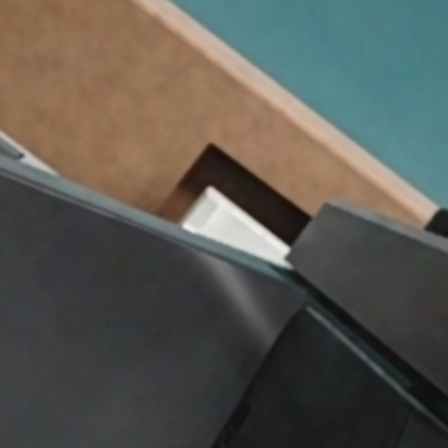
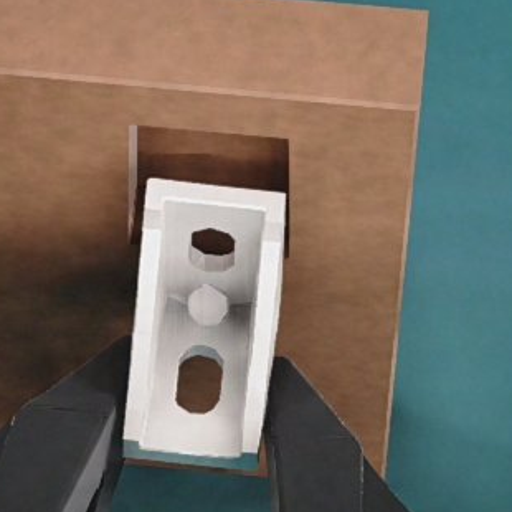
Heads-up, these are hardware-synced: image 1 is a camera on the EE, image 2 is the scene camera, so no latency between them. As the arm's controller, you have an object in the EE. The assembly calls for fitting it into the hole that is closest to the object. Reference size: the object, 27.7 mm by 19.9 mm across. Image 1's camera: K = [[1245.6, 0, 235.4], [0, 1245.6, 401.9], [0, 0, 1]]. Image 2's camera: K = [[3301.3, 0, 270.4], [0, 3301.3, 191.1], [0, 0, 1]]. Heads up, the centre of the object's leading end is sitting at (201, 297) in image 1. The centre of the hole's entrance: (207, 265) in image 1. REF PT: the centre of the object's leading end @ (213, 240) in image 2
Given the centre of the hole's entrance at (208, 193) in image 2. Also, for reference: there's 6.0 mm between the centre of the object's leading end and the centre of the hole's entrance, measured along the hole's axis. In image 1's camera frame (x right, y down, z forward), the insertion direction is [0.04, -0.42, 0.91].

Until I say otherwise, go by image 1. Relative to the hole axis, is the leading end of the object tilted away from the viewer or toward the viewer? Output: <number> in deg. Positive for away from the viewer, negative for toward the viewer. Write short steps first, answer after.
If it were straight, the object would be seen about 20° from end-on
It's seen about 19° from end-on
Its rear end leans 20 - 19 = 1° toward the viewer, so its leading end points away from the viewer
Answer: 1
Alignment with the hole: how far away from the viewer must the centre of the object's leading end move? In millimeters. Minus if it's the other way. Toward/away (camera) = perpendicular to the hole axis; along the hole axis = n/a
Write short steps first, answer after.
Image 1: leading end at (201, 297), hole at (207, 265)
Image 2: leading end at (213, 240), hole at (208, 193)
Let g be the gap along the axis, d the offset away from image 1's camera, and s the offset to the right in image 1
s ≈ 0.0 mm
In image 1 it looks 4.7 mm out along the axis: 0.32 g + 0.95 d = 4.7
In image 2 it looks 6.4 mm out along the axis: 0.84 g + 0.47 d - 0.26 s = 6.4
Solving: g = 6.0 mm, d = 2.9 mm
Answer: -2.9
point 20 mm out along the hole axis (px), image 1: (198, 312)
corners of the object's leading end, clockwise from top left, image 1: (205, 183), (314, 267), (198, 403), (92, 327)
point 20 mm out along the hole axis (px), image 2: (192, 317)
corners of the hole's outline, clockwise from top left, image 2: (124, 123), (293, 139), (288, 259), (129, 244)
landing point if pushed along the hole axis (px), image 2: (217, 204)
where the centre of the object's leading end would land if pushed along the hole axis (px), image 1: (204, 284)
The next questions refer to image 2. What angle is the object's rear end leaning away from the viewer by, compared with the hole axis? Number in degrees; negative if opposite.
-1
